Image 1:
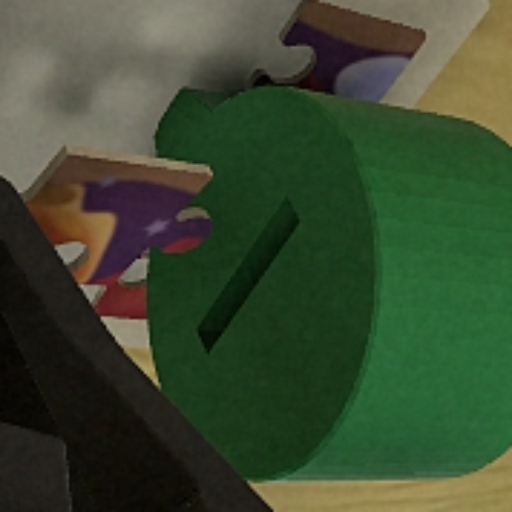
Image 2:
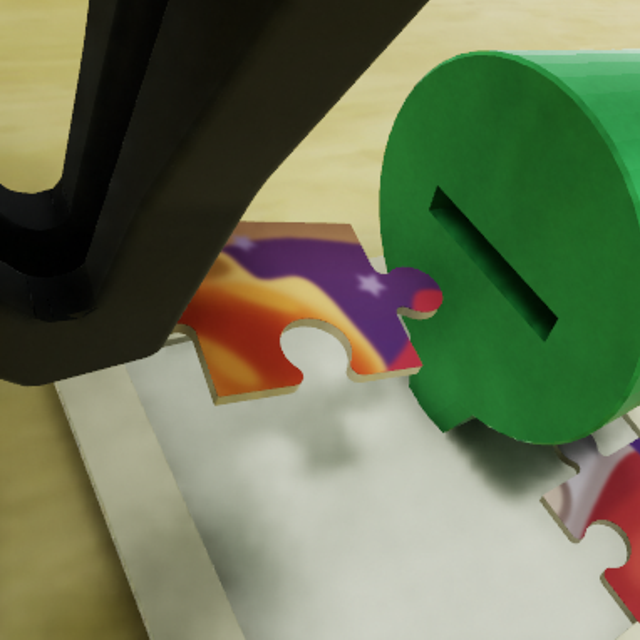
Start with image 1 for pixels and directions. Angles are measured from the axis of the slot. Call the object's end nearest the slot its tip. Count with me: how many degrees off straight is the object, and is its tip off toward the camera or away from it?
11.0 degrees, away from the camera.

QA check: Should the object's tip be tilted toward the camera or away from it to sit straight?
The tip should be tilted 11.0° toward the camera.

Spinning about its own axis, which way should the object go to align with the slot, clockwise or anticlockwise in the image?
It should go anticlockwise.

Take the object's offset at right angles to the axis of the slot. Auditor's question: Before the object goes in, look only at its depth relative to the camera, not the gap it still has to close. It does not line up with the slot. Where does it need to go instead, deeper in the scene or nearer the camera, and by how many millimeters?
Nearer the camera, 3.6 mm

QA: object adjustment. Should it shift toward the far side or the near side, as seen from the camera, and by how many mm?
Near side, 3.6 mm

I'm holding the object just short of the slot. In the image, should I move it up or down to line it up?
down

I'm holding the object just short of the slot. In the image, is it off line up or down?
up

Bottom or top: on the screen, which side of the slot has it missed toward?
top
